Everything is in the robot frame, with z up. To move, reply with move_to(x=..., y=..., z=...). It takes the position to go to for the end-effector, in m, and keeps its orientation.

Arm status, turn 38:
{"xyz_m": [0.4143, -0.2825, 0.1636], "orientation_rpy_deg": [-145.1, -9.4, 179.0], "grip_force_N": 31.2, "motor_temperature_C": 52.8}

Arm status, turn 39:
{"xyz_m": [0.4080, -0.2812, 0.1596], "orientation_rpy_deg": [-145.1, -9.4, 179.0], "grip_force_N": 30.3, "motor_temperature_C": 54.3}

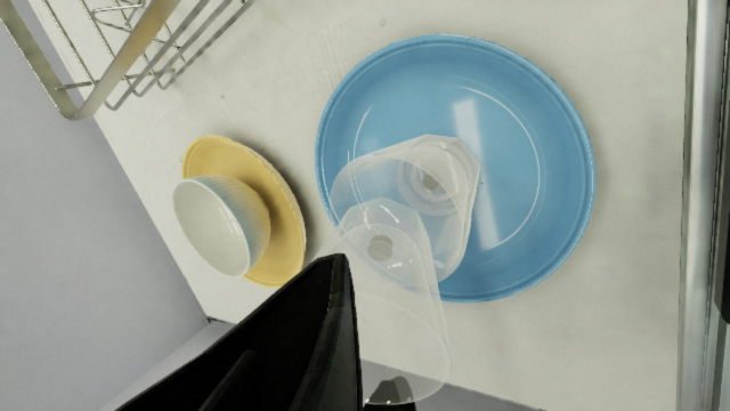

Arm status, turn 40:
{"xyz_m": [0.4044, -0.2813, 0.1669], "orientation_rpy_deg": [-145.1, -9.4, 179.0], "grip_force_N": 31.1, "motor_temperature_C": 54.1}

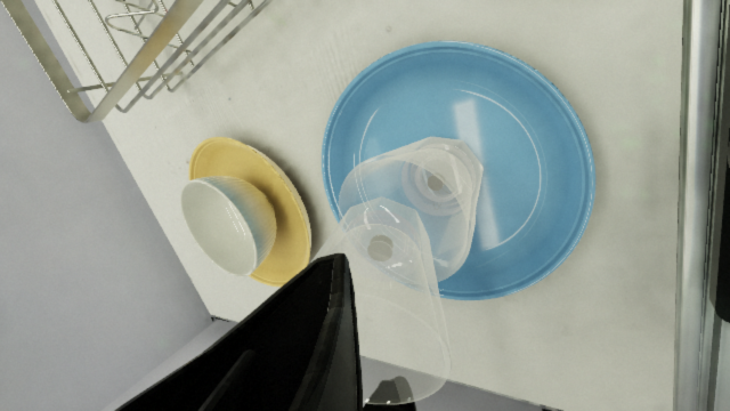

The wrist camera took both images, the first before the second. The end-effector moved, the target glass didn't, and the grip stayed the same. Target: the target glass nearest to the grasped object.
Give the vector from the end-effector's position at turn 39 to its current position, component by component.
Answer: [-0.0036, -0.0001, 0.0073]
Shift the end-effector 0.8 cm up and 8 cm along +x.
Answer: move_to(x=0.4844, y=-0.2813, z=0.1749)
